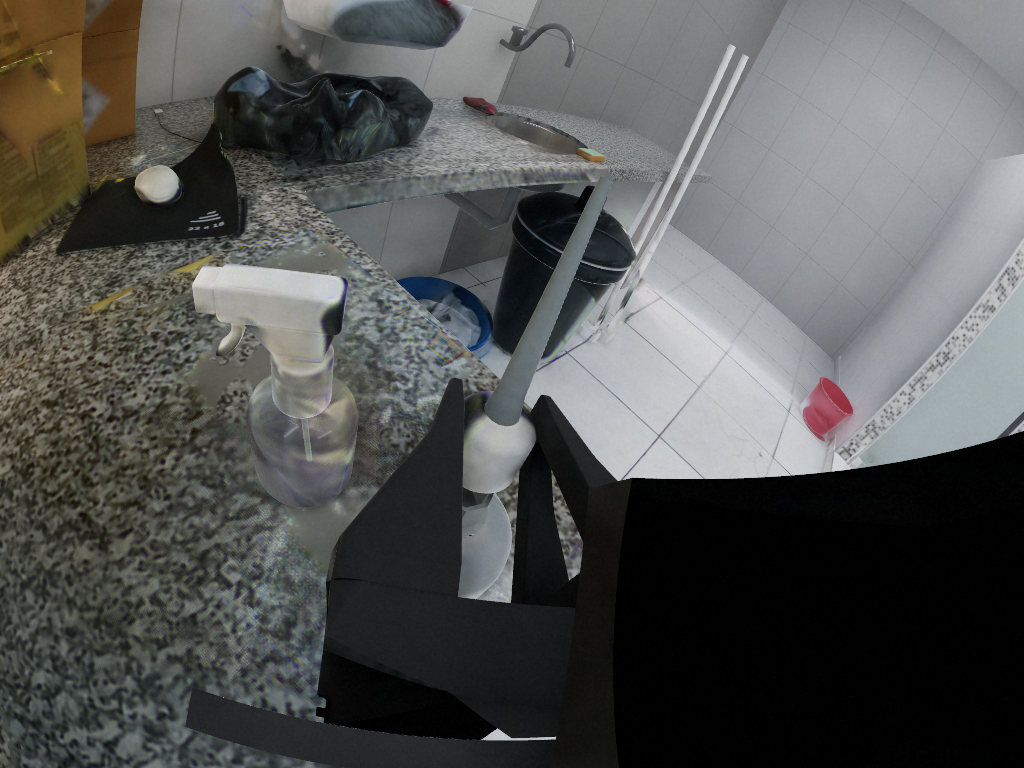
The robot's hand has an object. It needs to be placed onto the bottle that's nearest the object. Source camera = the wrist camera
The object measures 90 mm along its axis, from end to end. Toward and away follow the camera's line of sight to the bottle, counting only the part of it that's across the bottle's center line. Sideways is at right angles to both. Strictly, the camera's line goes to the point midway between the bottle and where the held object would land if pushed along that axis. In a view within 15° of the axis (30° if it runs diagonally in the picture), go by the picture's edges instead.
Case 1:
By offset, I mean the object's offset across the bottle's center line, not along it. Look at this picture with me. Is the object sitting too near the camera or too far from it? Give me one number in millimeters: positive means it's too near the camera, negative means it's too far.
-5.8 mm

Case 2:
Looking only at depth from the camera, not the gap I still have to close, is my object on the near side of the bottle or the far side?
It's on the far side.

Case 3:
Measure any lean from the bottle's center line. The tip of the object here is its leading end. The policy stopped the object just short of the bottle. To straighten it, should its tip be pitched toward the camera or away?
Its tip should be pitched away from the camera.

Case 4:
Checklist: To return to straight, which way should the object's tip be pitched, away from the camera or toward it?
The tip should be pitched 4.2° away from the camera.
